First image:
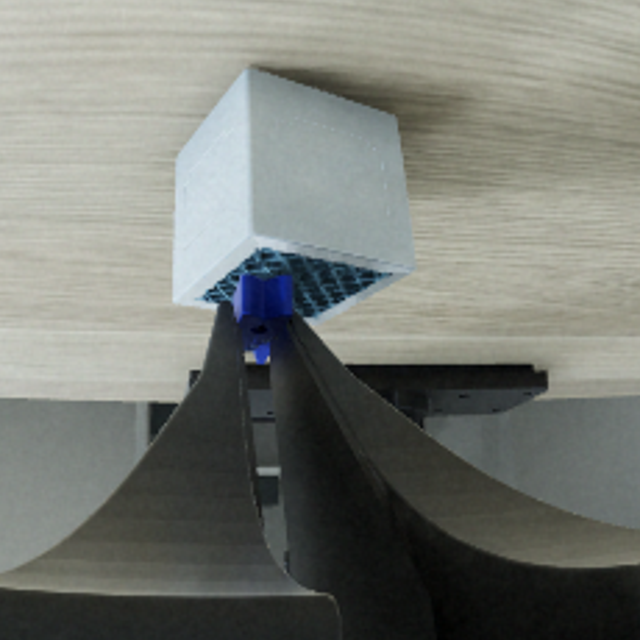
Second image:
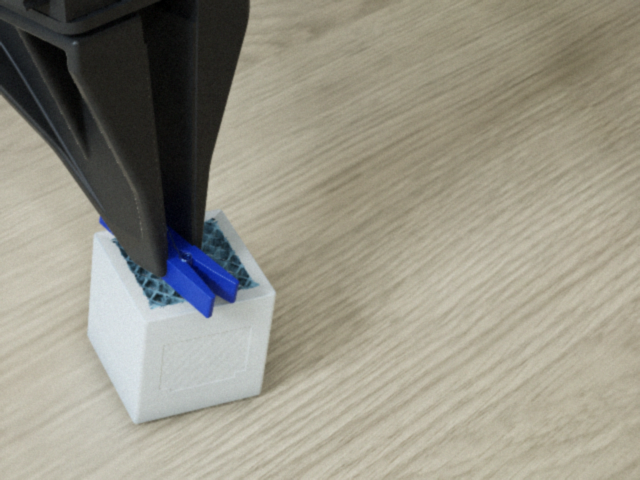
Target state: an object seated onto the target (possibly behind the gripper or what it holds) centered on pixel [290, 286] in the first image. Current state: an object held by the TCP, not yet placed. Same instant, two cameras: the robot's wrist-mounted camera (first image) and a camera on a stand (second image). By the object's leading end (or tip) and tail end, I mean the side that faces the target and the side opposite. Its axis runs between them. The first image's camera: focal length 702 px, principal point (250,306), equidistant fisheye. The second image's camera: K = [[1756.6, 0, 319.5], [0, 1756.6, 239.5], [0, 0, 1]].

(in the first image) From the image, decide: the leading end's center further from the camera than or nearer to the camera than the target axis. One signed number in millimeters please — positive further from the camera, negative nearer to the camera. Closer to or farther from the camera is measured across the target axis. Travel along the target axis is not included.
-1

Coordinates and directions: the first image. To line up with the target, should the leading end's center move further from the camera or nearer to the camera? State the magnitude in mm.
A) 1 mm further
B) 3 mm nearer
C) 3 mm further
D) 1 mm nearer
A

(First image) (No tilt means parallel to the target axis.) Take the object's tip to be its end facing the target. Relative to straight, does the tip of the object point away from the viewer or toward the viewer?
toward

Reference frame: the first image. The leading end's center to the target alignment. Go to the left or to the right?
Right

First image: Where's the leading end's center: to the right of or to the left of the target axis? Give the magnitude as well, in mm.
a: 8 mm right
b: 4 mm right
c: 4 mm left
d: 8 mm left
d

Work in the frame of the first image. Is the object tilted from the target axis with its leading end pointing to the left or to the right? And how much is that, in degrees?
1.6 deg right

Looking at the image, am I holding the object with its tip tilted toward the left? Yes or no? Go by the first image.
No
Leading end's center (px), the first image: (251,305)
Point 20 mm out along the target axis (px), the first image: (294,378)
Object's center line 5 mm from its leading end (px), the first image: (251,329)
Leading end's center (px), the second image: (164,263)
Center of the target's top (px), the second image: (184,262)
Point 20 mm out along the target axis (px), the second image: (190,205)
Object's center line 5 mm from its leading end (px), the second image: (166,250)
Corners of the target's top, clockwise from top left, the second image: (91,231), (221,207), (278,294), (143,323)
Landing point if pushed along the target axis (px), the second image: (163,275)
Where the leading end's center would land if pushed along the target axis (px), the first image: (251,286)

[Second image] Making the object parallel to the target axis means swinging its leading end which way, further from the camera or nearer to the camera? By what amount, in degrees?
3.8 deg nearer

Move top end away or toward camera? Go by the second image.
away

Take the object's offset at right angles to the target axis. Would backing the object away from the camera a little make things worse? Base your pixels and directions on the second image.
No

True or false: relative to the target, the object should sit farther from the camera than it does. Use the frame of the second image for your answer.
True
